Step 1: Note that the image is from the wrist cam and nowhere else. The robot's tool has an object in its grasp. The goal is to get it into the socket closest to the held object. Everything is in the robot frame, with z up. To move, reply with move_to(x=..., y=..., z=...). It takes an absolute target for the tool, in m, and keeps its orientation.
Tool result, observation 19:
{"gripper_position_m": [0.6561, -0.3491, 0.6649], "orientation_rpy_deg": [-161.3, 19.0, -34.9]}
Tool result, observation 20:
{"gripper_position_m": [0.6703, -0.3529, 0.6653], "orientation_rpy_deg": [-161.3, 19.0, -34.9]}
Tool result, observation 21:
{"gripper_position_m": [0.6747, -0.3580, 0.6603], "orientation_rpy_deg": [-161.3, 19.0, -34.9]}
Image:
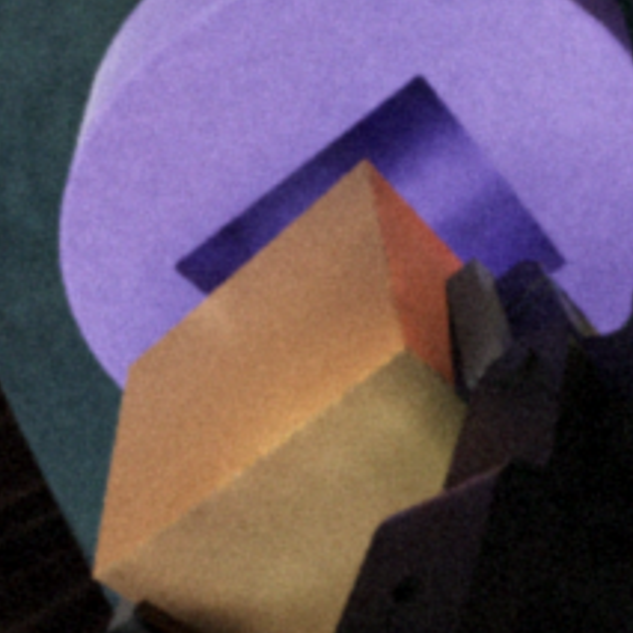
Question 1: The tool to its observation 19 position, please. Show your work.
Now at [0.6747, -0.3580, 0.6603]
Move by [-0.0186, 0.0089, 0.0046]
x: 0.6747 - 0.0186 = 0.6561
y: -0.3580 + 0.0089 = -0.3491
z: 0.6603 + 0.0046 = 0.6649
So: move_to(x=0.6561, y=-0.3491, z=0.6649)
